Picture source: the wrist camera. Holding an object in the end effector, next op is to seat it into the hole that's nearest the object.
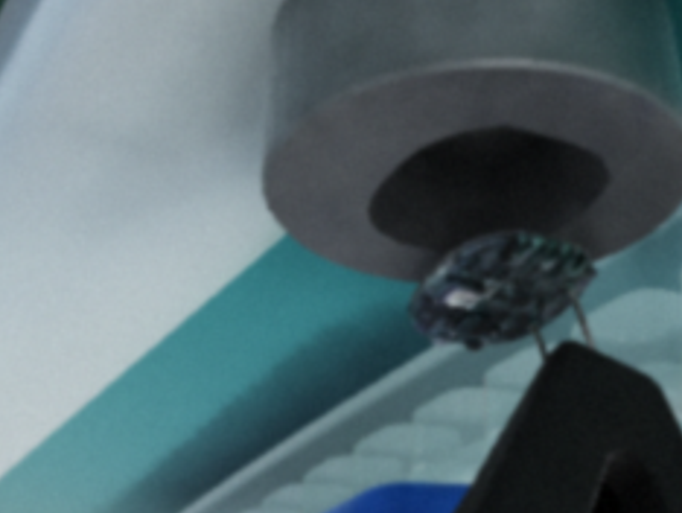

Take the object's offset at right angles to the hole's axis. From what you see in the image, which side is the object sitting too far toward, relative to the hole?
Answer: The right

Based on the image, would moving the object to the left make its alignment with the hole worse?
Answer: No

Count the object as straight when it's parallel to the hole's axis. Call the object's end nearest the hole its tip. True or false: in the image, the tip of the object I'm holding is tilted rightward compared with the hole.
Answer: False

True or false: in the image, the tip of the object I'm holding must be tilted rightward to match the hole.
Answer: True

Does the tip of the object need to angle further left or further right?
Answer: Further right

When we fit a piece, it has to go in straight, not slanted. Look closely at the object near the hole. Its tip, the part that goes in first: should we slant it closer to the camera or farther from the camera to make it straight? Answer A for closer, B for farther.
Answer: A

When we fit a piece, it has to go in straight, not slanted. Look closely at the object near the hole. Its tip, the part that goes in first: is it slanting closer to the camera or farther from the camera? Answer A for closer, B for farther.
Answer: B

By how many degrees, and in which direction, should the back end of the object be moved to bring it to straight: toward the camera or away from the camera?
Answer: 8.4°, away from the camera

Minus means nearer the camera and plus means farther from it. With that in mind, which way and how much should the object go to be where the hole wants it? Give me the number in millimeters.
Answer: -19.7 mm

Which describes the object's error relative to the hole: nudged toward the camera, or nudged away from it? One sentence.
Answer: It's nudged away from the camera.
